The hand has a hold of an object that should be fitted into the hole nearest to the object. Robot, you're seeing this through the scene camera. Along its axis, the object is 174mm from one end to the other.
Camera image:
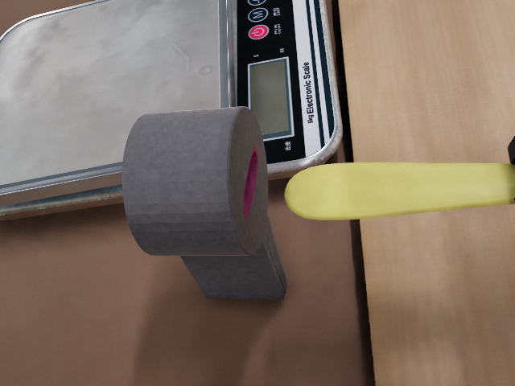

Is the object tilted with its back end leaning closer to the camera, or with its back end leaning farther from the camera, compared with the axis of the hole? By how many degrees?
Closer, 1 deg
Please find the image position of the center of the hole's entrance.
[251, 180]
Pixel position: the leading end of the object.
[284, 192]
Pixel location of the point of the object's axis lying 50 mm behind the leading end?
[439, 187]
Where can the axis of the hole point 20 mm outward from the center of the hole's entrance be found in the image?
[308, 178]
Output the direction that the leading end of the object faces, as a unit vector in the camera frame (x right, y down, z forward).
[-0.96, 0.04, 0.27]
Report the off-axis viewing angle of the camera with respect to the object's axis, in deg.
77 deg
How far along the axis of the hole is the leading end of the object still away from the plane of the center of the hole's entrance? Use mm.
12.1 mm
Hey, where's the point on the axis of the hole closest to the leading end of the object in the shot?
[285, 179]
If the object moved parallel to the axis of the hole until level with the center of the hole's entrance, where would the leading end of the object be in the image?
[250, 194]
